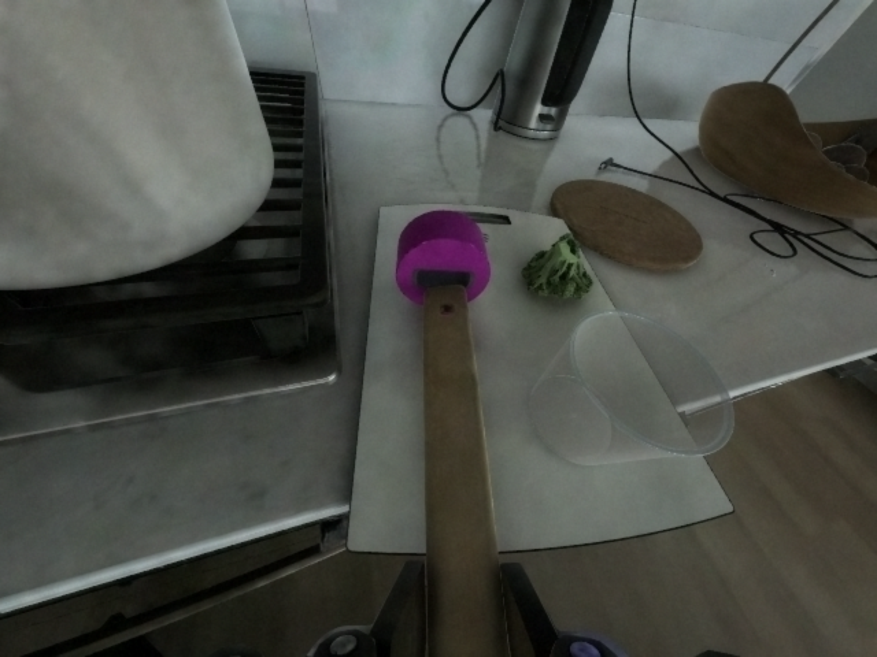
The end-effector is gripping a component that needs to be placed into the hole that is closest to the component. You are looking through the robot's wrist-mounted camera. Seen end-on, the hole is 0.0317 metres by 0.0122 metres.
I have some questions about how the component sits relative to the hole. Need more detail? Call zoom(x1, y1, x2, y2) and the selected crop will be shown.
zoom(360, 240, 570, 450)
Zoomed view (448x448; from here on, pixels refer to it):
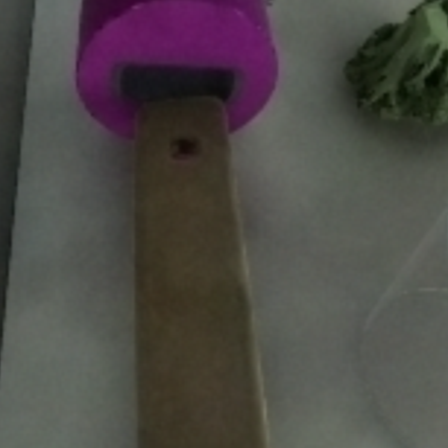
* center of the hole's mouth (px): (177, 84)
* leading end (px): (179, 103)
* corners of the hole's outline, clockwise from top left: (120, 64), (237, 71), (228, 102), (119, 97)
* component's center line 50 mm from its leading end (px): (189, 254)
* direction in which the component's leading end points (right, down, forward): [-0.03, -0.81, 0.59]
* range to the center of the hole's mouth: 16.0 cm
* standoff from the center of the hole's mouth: 0.1 mm
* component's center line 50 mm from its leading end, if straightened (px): (190, 255)
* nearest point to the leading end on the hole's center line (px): (177, 84)
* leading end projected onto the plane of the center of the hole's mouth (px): (179, 103)

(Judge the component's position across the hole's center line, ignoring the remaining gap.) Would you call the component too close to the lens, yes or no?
No

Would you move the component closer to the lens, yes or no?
Yes

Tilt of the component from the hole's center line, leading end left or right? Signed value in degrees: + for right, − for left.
0

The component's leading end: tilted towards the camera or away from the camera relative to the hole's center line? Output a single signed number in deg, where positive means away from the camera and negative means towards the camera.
1

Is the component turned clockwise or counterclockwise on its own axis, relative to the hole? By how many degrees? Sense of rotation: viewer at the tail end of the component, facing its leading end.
counterclockwise, 13 degrees

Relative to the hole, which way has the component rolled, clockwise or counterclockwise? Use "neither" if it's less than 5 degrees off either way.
counterclockwise
